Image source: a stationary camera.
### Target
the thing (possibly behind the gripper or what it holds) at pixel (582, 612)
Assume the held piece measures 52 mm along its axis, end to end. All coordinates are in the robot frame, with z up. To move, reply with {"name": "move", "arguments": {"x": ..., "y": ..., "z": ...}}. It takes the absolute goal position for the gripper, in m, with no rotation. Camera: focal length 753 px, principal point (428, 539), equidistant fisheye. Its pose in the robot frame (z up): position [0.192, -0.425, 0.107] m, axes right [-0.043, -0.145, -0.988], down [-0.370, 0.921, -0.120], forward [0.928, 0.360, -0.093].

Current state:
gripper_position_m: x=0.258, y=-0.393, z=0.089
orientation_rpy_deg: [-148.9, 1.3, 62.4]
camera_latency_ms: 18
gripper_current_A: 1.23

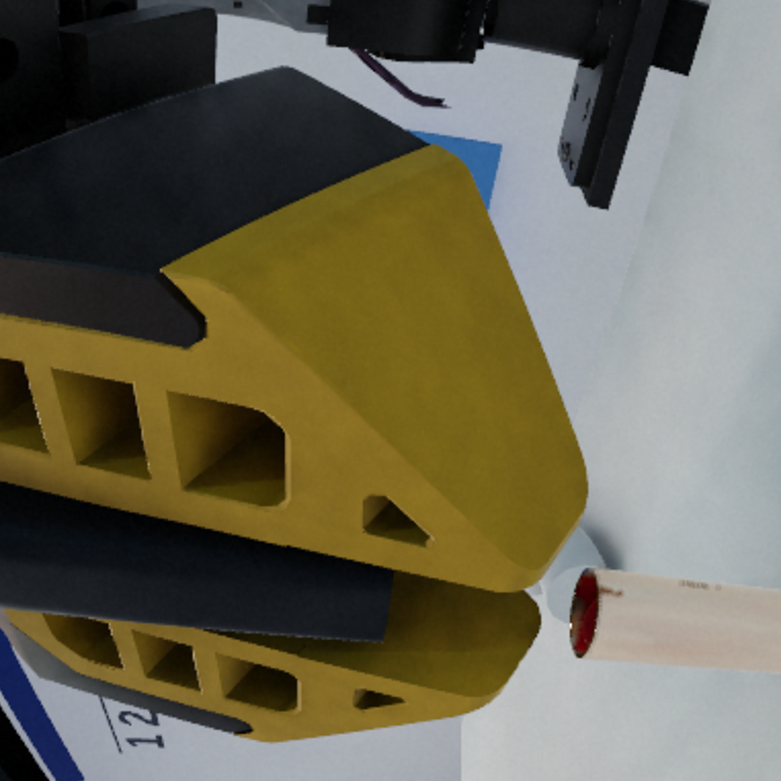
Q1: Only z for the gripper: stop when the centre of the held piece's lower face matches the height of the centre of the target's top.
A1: {"name": "move", "arguments": {"x": 0.258, "y": -0.393, "z": 0.070}}

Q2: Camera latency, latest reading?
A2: 18 ms
